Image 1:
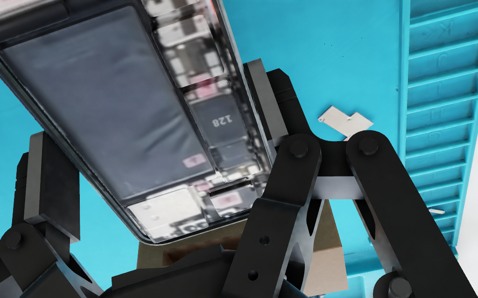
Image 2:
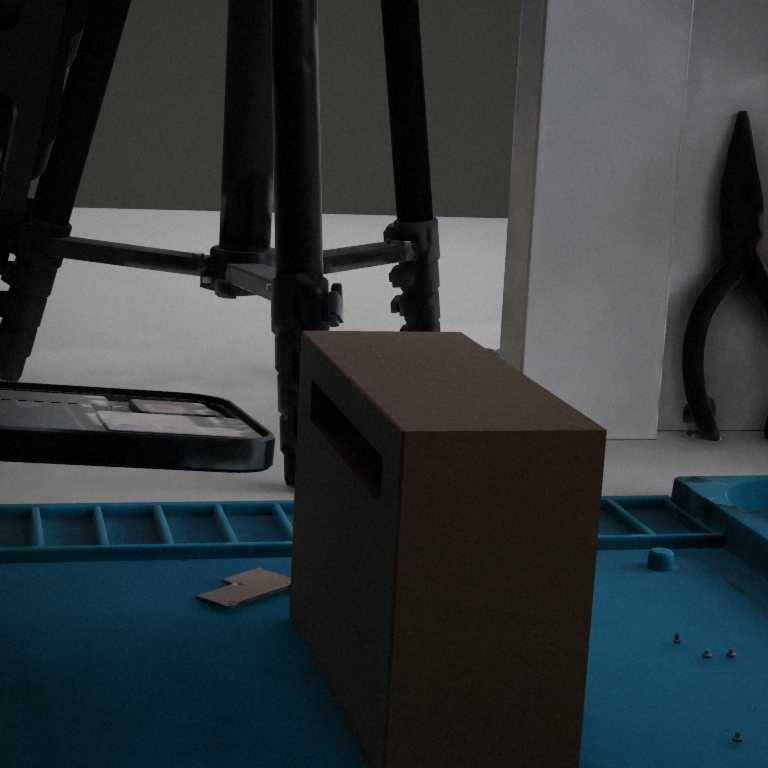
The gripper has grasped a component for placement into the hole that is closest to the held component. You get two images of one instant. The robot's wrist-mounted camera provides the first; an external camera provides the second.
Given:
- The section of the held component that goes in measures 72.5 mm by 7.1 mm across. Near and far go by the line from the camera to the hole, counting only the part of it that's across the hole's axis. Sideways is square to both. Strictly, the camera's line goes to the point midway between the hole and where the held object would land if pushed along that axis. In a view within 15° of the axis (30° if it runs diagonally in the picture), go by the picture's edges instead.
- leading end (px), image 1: (216,223)
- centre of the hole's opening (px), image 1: (231,244)
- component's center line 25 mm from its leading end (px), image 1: (199,194)
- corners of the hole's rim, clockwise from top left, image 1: (163,250), (300,221), (304,237), (162,266)
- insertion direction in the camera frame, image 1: [0.24, 0.69, 0.68]
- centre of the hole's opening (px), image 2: (342,436)
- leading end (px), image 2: (251,431)
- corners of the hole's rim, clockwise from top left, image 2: (311,379), (382,457), (379,504), (310,419)
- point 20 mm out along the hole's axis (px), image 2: (257,437)
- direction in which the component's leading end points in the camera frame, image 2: [0.96, 0.06, 0.28]
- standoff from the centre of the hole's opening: 21.8 mm
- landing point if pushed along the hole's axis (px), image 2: (345,430)
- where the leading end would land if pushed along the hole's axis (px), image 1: (227,247)

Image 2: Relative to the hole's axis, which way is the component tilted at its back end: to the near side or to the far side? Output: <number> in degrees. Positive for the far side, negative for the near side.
-3

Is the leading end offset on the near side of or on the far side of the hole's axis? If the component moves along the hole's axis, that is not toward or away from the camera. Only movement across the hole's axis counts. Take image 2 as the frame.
near side

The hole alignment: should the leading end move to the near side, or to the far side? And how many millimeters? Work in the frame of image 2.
2.4 mm to the far side

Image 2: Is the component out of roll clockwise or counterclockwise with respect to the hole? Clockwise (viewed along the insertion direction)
counterclockwise

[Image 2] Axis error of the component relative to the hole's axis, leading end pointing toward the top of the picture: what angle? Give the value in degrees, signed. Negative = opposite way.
-4

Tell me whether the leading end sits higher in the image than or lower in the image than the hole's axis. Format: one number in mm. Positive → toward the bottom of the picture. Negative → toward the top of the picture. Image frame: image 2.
-1.3

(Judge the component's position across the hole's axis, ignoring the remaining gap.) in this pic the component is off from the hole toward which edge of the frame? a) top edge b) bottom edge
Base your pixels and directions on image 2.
a
